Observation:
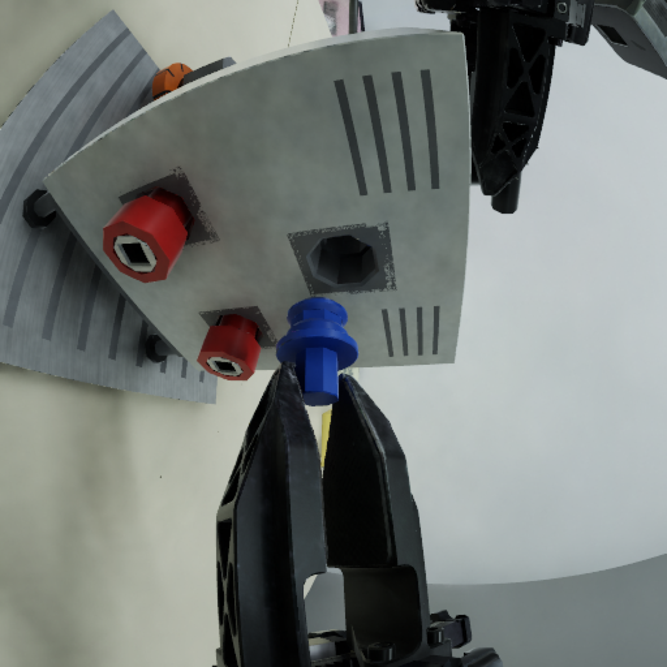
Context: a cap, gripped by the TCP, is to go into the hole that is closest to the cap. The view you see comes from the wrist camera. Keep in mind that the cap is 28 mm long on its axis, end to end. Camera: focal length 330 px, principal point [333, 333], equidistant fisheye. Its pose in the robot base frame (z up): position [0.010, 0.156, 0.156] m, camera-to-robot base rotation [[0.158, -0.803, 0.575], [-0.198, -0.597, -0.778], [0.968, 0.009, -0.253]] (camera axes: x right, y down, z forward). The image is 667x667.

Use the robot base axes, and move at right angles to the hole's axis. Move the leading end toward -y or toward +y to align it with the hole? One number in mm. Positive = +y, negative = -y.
8.9
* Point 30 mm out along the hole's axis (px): [333, 345]
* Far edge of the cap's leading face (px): [315, 326]
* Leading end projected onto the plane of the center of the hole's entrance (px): [321, 285]
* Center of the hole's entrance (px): [342, 262]

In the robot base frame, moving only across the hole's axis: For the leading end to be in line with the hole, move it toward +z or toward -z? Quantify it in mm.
8.6 mm +z

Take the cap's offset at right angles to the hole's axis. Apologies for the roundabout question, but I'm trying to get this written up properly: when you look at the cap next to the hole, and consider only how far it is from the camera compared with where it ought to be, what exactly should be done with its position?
Move it closer to the camera

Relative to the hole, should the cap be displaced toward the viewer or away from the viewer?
Toward the viewer

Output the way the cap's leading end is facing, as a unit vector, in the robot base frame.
[0.98, 0.11, -0.16]
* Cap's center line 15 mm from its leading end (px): [317, 355]

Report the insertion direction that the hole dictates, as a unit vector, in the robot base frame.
[1.00, 0.00, -0.06]

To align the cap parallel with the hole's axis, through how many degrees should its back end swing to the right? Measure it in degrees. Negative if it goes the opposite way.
-7

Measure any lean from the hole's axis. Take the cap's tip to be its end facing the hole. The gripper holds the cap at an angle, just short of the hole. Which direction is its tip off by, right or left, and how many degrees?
Left, 7 degrees

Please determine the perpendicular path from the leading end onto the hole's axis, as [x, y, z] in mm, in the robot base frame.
[0.5, 8.9, 8.6]
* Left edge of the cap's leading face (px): [288, 310]

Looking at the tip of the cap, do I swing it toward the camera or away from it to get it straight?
Away

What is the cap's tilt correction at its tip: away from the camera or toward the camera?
The tip needs 4° away from the camera.
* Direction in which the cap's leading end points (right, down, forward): [-0.02, -0.85, 0.52]
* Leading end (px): [317, 311]
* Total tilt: 8°
